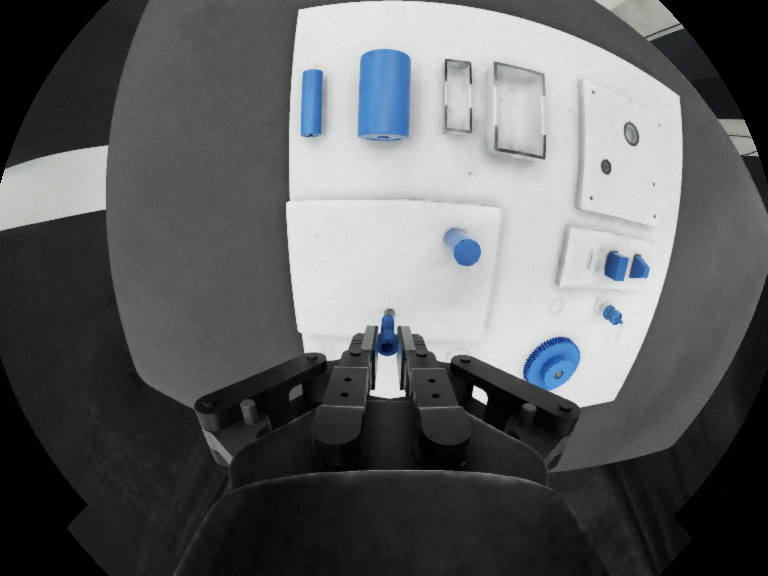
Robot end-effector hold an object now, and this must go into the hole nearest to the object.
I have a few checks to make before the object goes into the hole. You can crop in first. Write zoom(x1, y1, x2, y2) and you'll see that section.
zoom(350, 260, 450, 360)
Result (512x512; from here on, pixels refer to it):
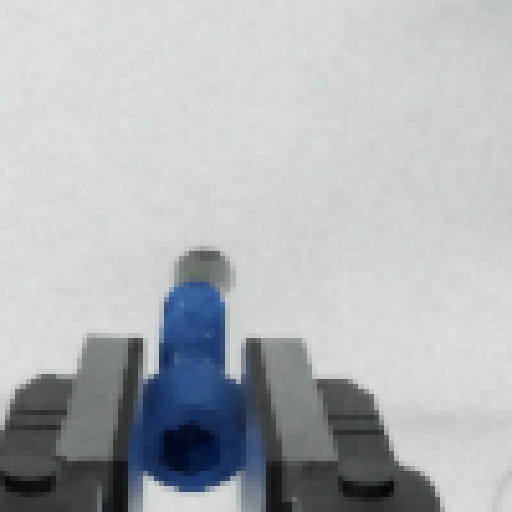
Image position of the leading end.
(194, 307)
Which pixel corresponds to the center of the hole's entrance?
(203, 276)
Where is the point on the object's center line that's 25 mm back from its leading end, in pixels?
(190, 430)
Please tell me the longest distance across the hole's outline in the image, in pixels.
61 px
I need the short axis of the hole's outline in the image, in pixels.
53 px
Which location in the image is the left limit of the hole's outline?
(173, 273)
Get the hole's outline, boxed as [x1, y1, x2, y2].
[173, 248, 234, 302]
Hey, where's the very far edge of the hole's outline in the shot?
(201, 302)
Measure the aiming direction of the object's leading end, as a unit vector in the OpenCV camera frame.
[0.03, -0.45, 0.89]
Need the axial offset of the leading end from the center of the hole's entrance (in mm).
26.4 mm
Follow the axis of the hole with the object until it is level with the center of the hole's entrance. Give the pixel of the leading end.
(202, 219)
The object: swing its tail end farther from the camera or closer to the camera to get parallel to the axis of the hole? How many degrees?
Closer, 5 degrees
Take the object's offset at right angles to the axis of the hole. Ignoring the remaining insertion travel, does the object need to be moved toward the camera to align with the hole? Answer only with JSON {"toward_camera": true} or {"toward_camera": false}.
{"toward_camera": false}
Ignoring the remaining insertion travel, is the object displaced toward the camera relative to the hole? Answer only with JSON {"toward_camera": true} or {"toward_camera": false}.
{"toward_camera": true}
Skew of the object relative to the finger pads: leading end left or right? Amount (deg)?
Right, 1 degree
